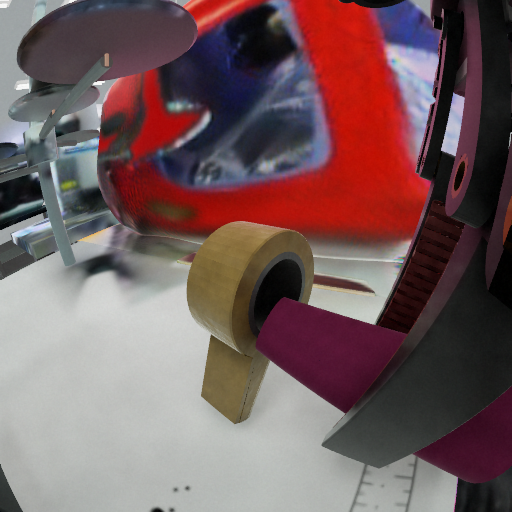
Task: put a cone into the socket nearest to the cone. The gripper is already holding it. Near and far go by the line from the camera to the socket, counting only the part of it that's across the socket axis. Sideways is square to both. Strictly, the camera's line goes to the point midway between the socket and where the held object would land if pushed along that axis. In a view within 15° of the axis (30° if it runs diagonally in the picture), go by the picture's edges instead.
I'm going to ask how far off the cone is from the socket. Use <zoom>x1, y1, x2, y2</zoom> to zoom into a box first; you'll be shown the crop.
<zoom>150, 170, 420, 440</zoom>
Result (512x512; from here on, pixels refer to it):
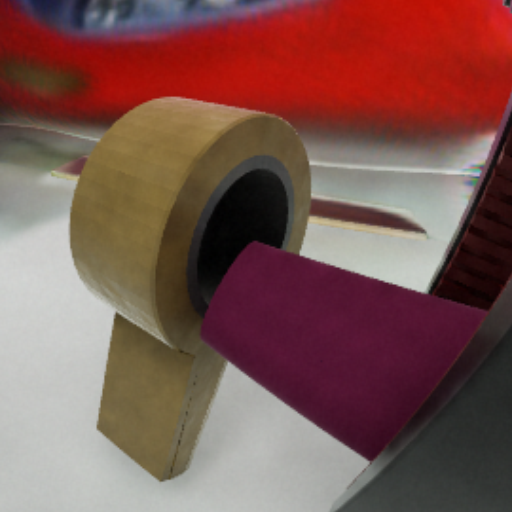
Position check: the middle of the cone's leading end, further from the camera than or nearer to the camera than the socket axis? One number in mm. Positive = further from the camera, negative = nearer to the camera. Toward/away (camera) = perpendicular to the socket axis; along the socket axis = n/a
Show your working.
Leading end at (230,291), socket at (247,241)
Gap along the axis ≈ 4.3 mm
Pushed straight in, it lands at (213,283)
Its miss has a component of 14.6 px nearer to the camera
Scale that way ≈ 2.66 px/mm
Offset = 14.6 / 2.66 = 5.5 mm
=> -5.5
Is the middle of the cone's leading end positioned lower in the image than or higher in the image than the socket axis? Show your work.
Leading end at (230,291), socket at (247,241)
Gap along the axis ≈ 4.3 mm
Pushed straight in, it lands at (213,283)
Its miss has a component of 52.3 px toward the bottom of the picture
Scale that way ≈ 5.01 px/mm
Offset = 52.3 / 5.01 = 10.4 mm
=> Lower
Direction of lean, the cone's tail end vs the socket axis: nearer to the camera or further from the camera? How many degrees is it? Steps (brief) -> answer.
If it were straight, the cone would be seen about 59° from end-on
It's seen about 78° from end-on
Its tail end leans 78 - 59 = 19° further from the camera, so its leading end points nearer to the camera
=> Further, 19°
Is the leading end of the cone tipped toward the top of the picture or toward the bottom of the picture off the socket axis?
Up
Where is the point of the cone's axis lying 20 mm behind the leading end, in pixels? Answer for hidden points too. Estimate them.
(325,340)
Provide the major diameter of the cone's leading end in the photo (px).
115 px
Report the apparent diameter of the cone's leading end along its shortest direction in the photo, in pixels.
24 px
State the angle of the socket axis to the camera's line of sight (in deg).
59°
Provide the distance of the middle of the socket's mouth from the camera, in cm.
9.8 cm
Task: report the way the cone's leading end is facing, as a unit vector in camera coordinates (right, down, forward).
[-0.84, -0.38, 0.37]
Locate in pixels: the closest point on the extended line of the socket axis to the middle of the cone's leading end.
(264,248)
